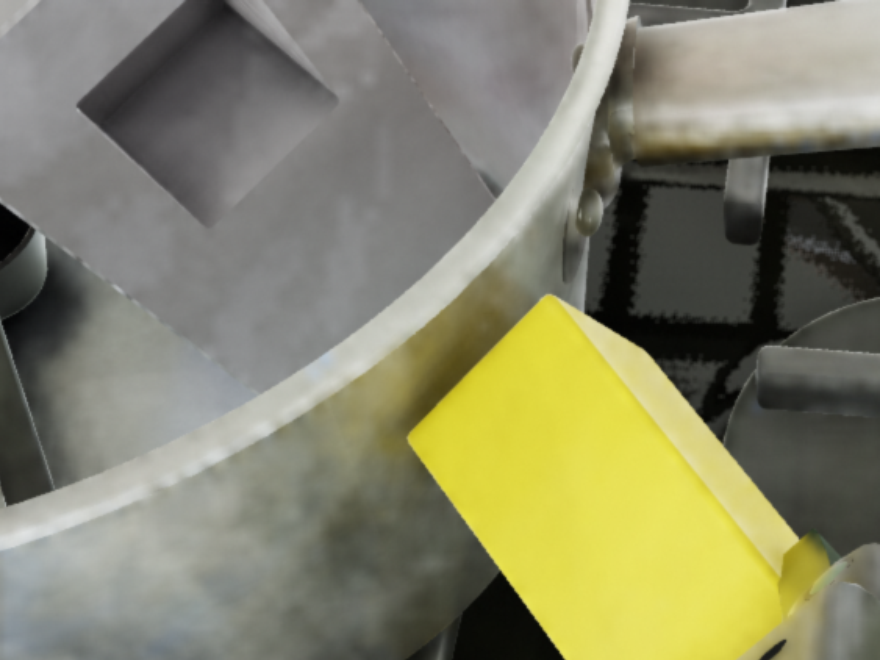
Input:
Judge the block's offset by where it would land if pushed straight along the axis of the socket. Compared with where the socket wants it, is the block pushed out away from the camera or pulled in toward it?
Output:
Pushed out

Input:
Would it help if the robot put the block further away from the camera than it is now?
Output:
No

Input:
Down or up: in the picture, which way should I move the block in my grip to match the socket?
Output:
up

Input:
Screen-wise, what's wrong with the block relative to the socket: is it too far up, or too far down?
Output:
It's too far down on the screen.

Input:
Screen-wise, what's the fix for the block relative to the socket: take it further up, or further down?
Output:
Take it further up on the screen.

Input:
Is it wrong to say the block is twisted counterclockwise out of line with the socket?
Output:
No

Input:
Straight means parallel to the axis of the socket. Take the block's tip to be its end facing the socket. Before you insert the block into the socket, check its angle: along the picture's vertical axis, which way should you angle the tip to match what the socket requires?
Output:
Down

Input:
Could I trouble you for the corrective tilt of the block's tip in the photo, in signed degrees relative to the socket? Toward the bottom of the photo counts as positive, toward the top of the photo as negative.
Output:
+10°
